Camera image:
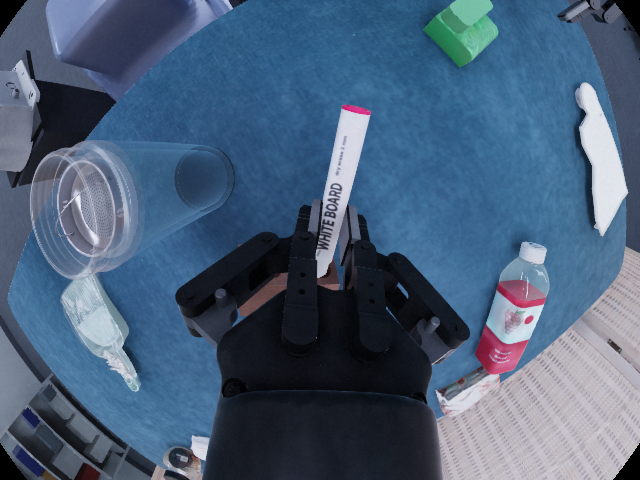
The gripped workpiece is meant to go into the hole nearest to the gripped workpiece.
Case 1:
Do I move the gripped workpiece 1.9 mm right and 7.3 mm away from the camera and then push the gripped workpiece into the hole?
Not yet. Tilt the gripped workpiece's back end 6° towards the camera, pivoting on its leading end. Then make that move, and guide it straight in.

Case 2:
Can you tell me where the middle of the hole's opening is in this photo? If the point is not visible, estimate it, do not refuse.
(320, 269)

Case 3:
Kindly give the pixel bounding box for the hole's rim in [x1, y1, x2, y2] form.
[310, 261, 331, 278]

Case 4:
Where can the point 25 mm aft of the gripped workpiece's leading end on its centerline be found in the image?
(322, 251)

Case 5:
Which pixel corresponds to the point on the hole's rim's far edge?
(322, 262)

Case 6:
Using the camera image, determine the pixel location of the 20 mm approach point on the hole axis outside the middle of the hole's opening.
(325, 253)

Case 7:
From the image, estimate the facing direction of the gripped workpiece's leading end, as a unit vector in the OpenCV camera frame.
[-0.17, 0.77, 0.61]

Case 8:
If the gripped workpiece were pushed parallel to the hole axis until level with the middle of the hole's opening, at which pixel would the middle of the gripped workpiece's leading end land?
(317, 276)

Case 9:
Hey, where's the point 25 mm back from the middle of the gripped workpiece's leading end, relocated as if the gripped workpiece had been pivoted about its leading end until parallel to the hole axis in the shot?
(322, 254)
